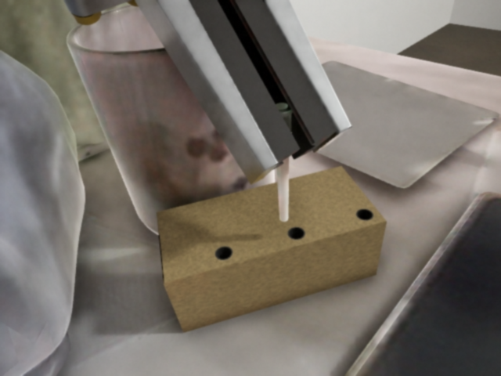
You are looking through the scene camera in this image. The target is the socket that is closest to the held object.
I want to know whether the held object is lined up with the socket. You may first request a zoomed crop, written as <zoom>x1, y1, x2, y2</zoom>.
<zoom>220, 110, 360, 250</zoom>
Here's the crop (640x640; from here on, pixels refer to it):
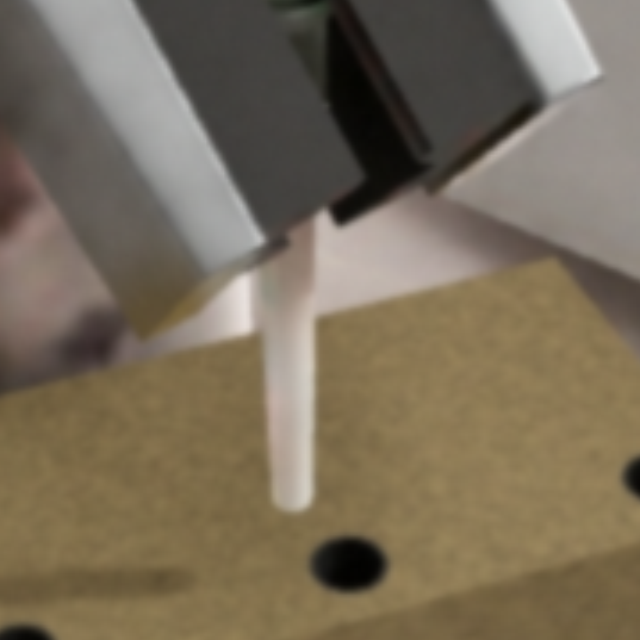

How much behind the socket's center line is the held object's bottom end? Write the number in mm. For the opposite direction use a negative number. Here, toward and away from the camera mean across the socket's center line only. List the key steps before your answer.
Bottom at (292, 497), socket at (348, 564)
Gap along the axis ≈ 9.4 mm
Pushed straight in, it lands at (296, 574)
Its miss has a component of 8.5 px toward the viewer
Scale that way ≈ 8.48 px/mm
Offset = 8.5 / 8.48 = 1.0 mm
Answer: -1.0

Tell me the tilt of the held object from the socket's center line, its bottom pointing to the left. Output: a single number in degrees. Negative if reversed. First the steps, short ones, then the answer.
Bottom at (292, 497)
20 mm back along its center line: (284, 316)
If it were straight, that would be at (282, 310)
The difference has a component of 2.1 px to the right
At about 13.24 px/mm, that's 2.1 / 13.24 = 0.2 mm
Its back end leans asin(0.2 / 20) = 1° that way, so its bottom points to the left
Answer: 1

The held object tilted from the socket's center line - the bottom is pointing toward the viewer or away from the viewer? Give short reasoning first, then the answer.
Bottom at (292, 497)
20 mm back along its center line: (284, 316)
If it were straight, that would be at (282, 310)
The difference has a component of 5.9 px toward the viewer
At about 8.2 px/mm, that's 5.9 / 8.2 = 0.7 mm
Its back end leans asin(0.7 / 20) = 2° that way, so its bottom points away from the viewer
Answer: away

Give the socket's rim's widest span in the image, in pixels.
68 px

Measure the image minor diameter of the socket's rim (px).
49 px

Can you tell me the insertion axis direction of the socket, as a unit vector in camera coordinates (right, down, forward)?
[0.10, 0.77, 0.64]

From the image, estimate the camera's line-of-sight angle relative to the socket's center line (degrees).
43°

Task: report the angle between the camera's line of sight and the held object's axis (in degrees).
43°

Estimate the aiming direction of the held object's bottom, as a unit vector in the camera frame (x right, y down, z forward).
[0.09, 0.74, 0.66]

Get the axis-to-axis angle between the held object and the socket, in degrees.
2°
